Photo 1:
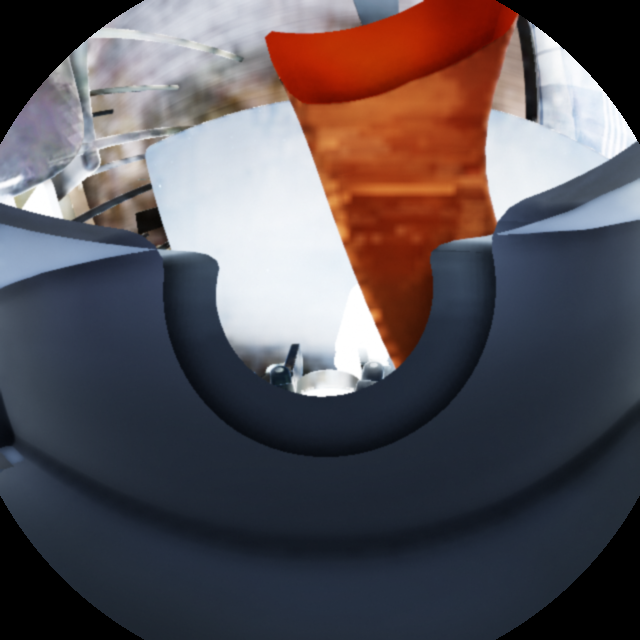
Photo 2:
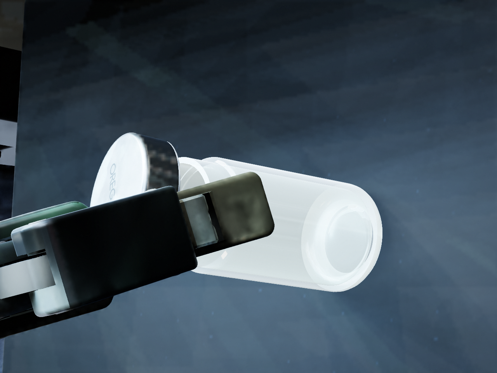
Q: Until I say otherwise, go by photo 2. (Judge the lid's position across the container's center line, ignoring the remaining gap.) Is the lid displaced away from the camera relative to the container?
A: No

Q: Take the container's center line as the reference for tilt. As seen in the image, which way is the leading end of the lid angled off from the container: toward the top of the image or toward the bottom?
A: bottom

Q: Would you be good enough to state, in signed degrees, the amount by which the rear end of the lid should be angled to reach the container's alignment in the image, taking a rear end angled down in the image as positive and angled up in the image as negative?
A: +3°

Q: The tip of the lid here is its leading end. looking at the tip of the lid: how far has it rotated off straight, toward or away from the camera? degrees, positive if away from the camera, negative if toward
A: -15°

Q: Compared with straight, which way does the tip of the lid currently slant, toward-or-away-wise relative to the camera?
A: Toward the camera

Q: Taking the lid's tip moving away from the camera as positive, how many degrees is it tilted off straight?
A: -15°
